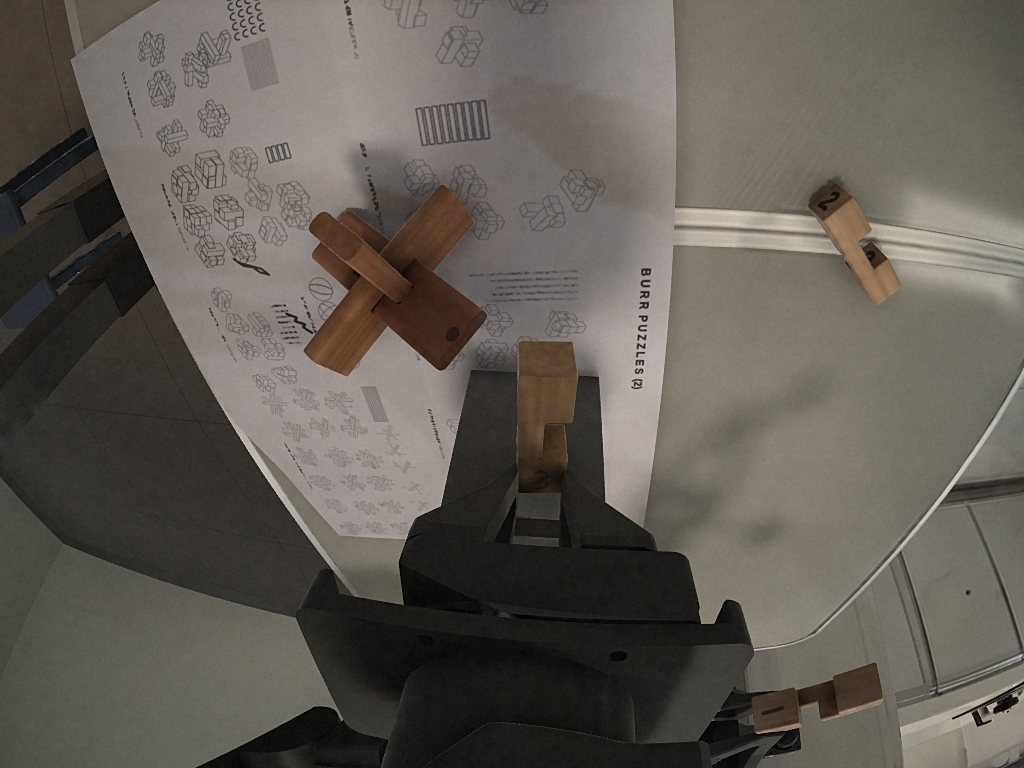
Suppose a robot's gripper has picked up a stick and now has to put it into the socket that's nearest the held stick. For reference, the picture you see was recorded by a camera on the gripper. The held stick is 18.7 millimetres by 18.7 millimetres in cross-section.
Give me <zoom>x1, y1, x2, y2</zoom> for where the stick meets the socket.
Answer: <zoom>430, 350, 680, 600</zoom>
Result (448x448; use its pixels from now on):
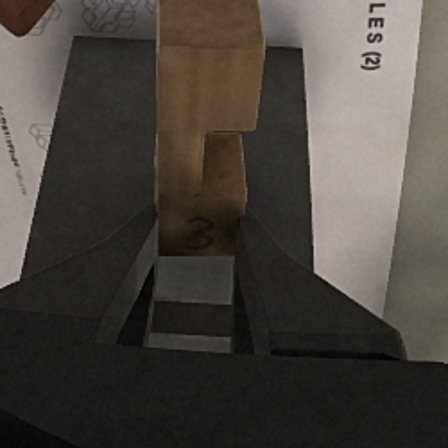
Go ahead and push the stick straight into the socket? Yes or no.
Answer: No. Roll the stick 5° clockwise, as seen from its rear end. Then push it straight in.
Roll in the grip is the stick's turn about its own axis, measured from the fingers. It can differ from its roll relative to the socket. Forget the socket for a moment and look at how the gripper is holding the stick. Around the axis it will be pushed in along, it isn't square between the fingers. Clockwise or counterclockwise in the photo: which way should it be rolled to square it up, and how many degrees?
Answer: clockwise, 6 degrees
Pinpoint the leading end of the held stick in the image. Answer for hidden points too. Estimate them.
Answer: (196, 225)
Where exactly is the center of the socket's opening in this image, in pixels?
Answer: (192, 261)
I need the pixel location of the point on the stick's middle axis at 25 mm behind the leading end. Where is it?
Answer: (201, 151)
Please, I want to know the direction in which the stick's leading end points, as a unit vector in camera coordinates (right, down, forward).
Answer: [0.00, 0.74, 0.67]
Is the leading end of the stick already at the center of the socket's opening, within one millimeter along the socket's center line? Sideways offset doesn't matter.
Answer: no
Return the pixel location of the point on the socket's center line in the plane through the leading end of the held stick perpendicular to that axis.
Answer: (194, 223)
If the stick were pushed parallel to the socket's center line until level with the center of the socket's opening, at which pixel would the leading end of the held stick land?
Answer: (193, 263)
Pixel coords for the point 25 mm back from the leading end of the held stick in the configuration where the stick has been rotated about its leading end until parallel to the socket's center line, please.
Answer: (200, 151)
